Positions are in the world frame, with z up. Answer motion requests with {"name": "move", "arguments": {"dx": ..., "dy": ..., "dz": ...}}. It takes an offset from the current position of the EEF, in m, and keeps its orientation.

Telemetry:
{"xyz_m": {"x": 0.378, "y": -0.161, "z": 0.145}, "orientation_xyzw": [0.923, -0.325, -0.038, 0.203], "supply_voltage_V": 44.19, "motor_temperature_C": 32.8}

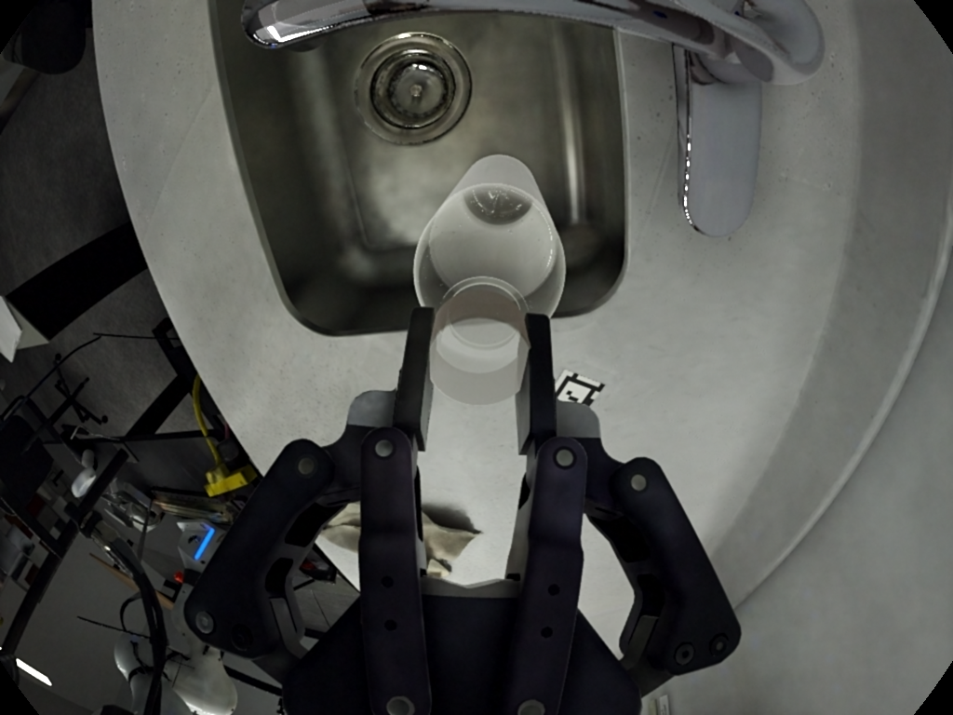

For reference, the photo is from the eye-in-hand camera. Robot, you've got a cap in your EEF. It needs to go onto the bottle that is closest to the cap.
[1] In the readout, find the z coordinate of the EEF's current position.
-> 0.145
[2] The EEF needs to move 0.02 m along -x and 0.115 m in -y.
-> {"name": "move", "arguments": {"dx": -0.020, "dy": -0.115, "dz": 0.000}}
